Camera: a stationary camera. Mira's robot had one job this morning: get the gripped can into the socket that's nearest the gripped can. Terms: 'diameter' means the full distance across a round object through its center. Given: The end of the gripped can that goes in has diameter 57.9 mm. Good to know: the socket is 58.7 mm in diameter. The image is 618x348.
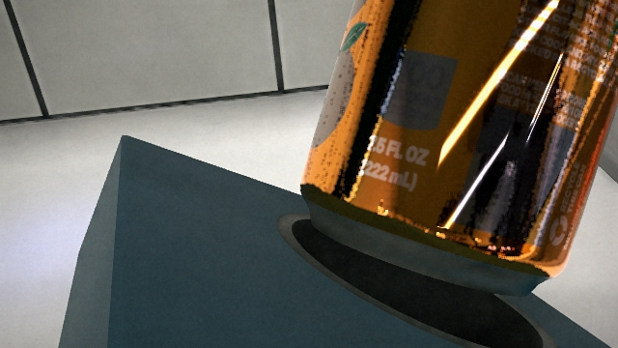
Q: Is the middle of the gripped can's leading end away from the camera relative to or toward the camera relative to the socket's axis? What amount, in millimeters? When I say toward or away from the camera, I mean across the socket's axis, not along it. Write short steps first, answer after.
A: Leading end at (415, 256), socket at (413, 276)
Gap along the axis ≈ 4.8 mm
Pushed straight in, it lands at (406, 275)
Its miss has a component of 2.1 px toward the camera
Scale that way ≈ 1.01 px/mm
Offset = 2.1 / 1.01 = 2.1 mm
Answer: toward, 2.1 mm
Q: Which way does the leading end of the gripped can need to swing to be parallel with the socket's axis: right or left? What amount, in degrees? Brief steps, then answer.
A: Leading end at (415, 256)
50 mm back along its center line: (483, 35)
If it were straight, that would be at (514, 40)
The difference has a component of 31.0 px left
At about 4.84 px/mm, that's 31.0 / 4.84 = 6.4 mm
Its back end leans asin(6.4 / 50) = 7° that way, so its leading end points right
Answer: left, 7°
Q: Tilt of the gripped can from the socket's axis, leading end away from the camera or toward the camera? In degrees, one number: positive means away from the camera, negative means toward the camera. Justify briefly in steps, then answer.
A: If it were straight, the gripped can would be seen about 79° from end-on
It's seen about 83° from end-on
Its back end leans 83 - 79 = 4° away from the camera, so its leading end points toward the camera
Answer: -4
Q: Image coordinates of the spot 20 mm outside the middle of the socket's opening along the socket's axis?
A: (450, 195)
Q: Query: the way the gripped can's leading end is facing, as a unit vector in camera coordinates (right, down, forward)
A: [-0.29, 0.96, 0.04]
